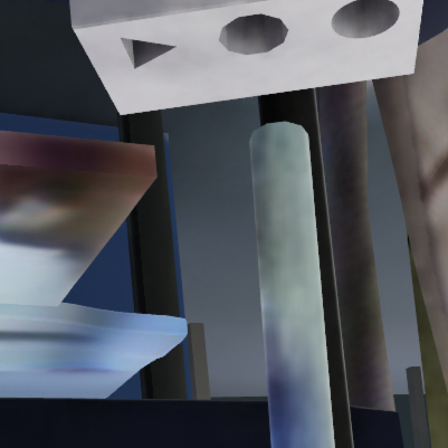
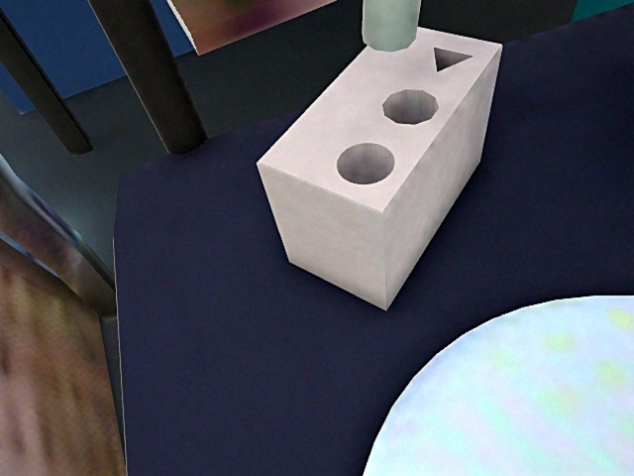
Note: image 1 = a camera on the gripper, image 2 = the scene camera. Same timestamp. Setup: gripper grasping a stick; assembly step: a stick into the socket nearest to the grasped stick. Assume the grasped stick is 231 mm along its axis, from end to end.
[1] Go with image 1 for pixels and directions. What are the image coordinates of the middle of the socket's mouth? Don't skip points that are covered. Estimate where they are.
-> (253, 35)
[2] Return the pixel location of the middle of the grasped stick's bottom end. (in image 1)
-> (278, 138)
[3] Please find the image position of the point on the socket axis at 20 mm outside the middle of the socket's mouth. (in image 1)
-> (262, 123)
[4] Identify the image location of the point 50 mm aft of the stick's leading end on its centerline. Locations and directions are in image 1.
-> (295, 356)
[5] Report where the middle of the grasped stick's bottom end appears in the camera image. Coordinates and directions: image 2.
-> (388, 35)
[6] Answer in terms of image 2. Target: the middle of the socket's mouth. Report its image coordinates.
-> (410, 106)
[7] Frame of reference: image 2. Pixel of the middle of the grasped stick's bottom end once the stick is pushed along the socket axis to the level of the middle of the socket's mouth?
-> (389, 108)
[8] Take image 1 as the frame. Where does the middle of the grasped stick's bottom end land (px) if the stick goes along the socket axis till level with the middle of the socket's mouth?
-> (269, 45)
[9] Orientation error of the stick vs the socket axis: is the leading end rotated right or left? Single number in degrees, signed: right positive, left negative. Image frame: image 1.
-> 1
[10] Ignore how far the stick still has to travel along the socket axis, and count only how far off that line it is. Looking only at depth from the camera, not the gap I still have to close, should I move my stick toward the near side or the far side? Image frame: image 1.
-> Toward the near side.
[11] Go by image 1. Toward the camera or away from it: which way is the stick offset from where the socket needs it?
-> Away
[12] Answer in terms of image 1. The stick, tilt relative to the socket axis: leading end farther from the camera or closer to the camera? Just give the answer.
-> farther
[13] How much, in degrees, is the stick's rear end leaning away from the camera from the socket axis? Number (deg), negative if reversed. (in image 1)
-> -6
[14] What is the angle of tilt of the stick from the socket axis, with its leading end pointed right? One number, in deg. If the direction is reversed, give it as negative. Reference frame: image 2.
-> -6
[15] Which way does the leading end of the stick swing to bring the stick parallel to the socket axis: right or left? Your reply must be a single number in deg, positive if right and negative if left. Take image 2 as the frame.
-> 6
